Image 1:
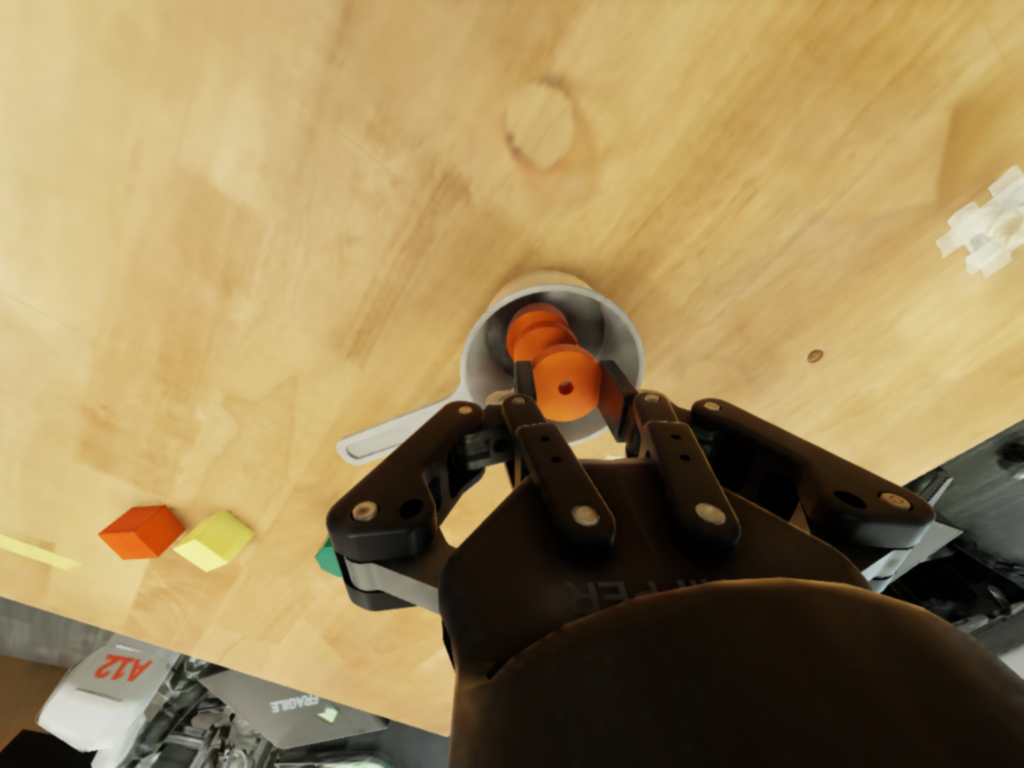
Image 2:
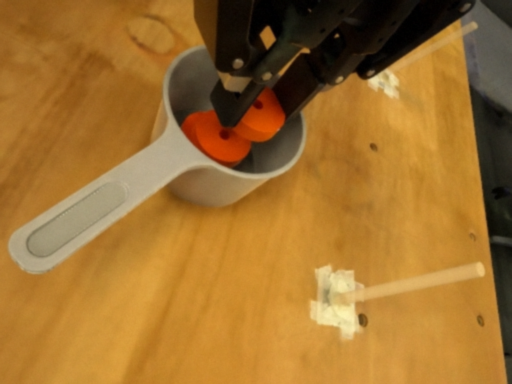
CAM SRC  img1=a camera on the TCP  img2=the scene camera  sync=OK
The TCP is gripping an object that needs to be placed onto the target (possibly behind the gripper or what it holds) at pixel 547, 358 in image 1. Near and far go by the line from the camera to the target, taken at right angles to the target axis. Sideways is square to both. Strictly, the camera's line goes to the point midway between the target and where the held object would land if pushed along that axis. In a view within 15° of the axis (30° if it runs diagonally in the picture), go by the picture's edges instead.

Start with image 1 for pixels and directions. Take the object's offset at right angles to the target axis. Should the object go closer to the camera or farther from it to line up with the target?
Closer
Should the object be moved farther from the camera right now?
No
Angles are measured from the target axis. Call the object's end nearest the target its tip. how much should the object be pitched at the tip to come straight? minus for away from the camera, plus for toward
+2°
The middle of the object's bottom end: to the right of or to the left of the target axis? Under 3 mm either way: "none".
Right
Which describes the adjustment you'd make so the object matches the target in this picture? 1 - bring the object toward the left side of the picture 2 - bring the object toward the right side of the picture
1
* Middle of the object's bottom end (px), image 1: (562, 379)
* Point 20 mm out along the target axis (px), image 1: (549, 375)
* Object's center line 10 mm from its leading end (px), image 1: (565, 388)
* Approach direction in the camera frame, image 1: [0.03, -0.48, 0.88]
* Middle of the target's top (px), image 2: (224, 134)
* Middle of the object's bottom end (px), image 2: (249, 115)
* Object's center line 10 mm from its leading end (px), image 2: (257, 104)
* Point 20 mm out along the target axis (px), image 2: (238, 116)
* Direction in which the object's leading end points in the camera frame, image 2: [-0.47, 0.44, 0.76]
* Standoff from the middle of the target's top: 22.0 mm
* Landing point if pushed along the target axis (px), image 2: (233, 134)
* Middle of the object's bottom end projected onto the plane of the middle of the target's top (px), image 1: (558, 360)
